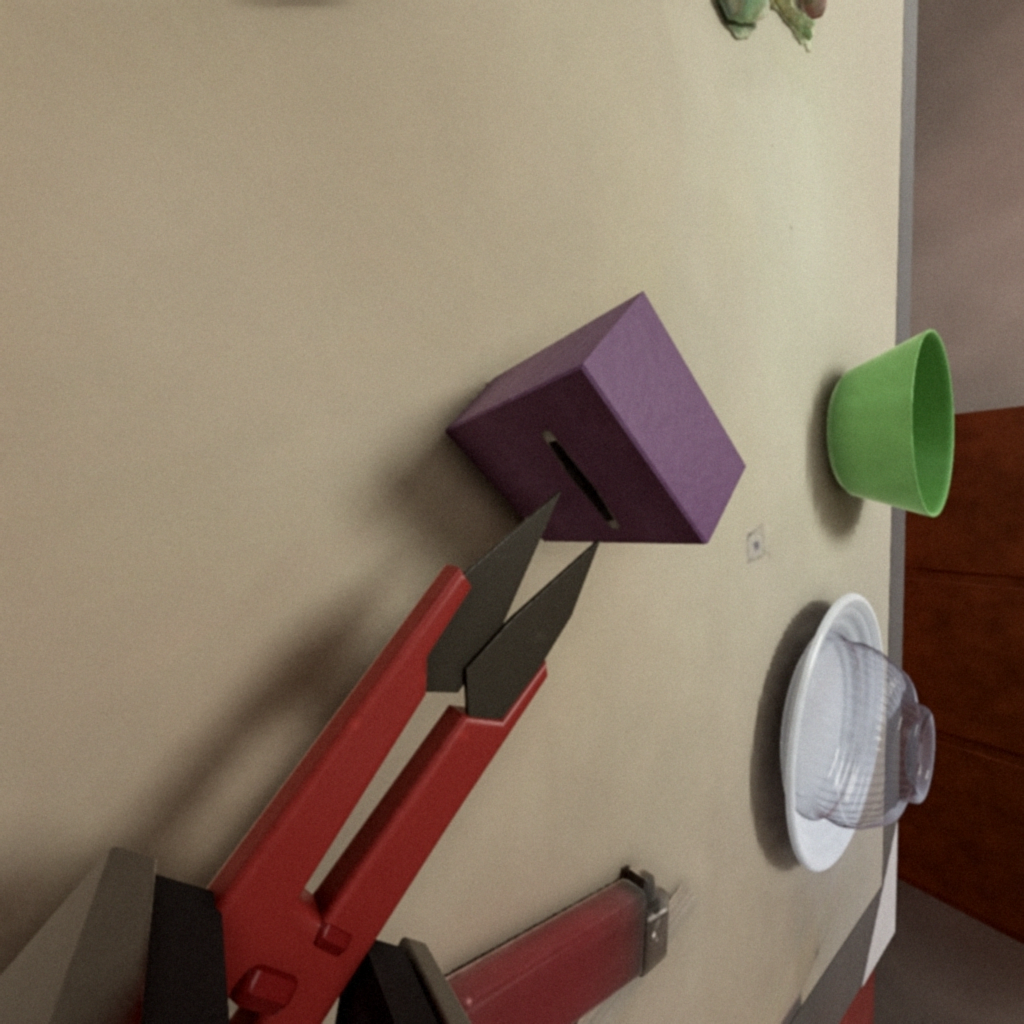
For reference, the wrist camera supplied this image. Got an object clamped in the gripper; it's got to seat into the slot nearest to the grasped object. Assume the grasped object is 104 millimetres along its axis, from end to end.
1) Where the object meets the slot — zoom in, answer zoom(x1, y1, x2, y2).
zoom(250, 320, 840, 910)
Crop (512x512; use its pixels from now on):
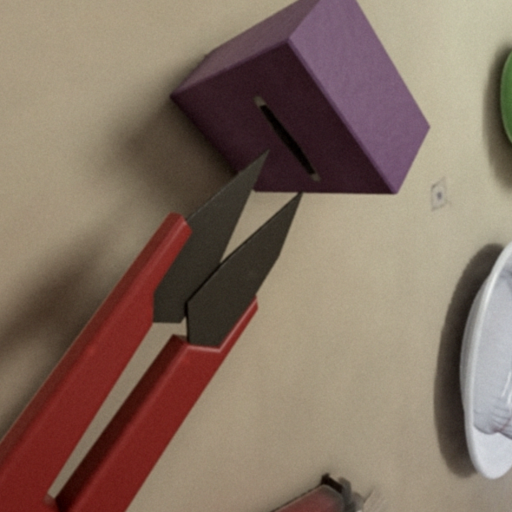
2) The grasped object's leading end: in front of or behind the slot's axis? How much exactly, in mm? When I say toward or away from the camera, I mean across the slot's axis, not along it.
In front, 4 mm
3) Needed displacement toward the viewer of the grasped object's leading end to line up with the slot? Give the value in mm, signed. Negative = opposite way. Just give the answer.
-4
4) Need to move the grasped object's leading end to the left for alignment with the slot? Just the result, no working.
Yes
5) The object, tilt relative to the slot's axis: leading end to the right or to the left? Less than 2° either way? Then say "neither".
neither
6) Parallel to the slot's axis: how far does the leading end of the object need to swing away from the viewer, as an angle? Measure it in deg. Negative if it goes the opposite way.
-0.4
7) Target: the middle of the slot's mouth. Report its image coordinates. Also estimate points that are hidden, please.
(289, 141)
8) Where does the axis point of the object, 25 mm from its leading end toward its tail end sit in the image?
(214, 274)
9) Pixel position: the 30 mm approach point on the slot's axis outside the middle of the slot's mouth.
(210, 254)
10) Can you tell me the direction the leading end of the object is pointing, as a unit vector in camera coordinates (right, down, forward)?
[0.56, -0.72, 0.41]
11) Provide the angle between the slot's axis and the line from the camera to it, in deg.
57.7°
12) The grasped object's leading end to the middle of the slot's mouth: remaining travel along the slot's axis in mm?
8 mm
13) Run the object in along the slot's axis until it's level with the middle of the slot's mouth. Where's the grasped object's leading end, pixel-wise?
(305, 141)
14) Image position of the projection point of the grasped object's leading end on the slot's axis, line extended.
(270, 168)
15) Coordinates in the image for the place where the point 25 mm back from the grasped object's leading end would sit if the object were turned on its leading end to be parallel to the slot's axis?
(215, 275)
